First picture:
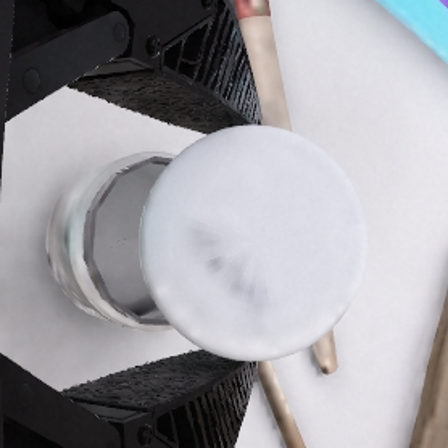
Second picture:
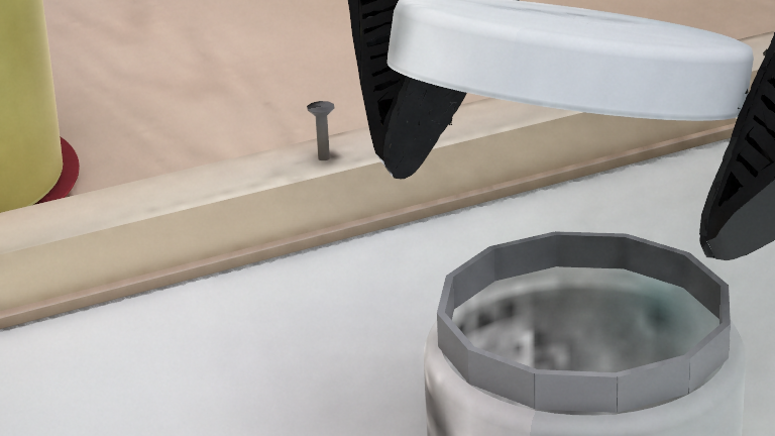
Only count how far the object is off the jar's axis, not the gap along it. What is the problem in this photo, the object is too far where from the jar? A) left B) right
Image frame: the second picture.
A
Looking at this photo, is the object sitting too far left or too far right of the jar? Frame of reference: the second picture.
It's sitting too far left.
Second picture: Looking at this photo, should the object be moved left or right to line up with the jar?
It should be moved right.
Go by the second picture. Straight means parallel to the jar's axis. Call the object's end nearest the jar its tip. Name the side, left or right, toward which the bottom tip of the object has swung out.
left
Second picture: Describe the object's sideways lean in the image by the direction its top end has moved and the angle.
Right, 8°
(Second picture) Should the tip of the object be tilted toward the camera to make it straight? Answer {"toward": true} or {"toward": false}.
{"toward": false}
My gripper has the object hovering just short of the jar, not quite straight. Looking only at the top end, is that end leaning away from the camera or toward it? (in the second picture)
Away from the camera.
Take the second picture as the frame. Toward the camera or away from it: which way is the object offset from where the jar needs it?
Toward
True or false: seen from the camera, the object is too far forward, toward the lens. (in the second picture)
True
